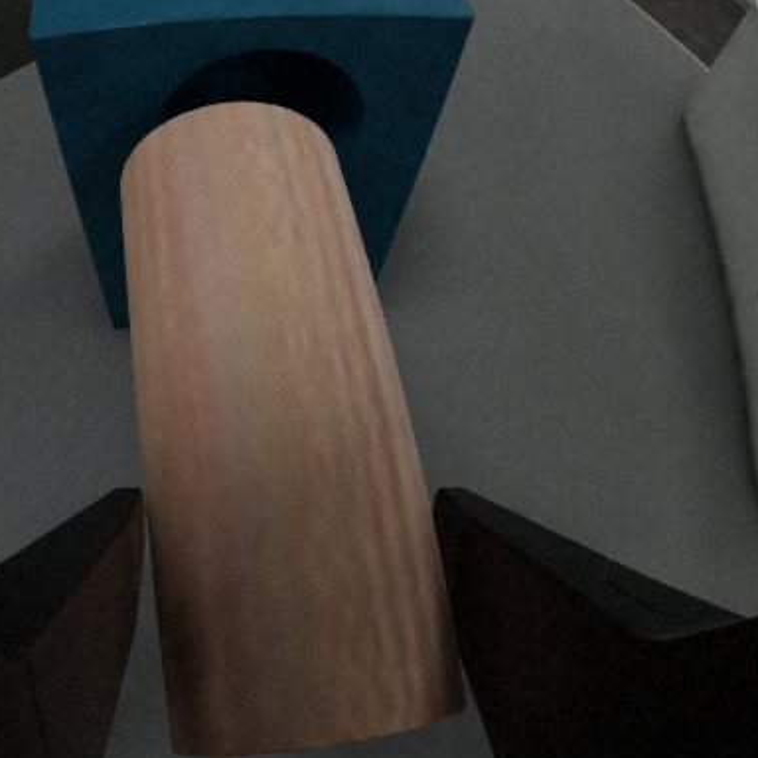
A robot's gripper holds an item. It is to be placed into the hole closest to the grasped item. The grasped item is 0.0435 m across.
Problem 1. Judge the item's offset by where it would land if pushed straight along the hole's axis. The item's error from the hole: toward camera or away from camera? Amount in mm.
Toward camera, 2.8 mm.

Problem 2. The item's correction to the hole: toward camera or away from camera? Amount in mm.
Away from camera, 2.8 mm.

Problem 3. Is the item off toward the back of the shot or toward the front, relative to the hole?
Toward the front

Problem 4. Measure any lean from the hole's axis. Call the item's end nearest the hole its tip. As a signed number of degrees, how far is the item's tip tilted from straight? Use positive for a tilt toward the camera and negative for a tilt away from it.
-3°

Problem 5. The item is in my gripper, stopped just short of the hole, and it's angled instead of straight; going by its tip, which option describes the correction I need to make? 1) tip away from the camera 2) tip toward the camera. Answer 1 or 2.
2

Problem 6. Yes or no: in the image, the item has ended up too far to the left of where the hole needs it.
Yes
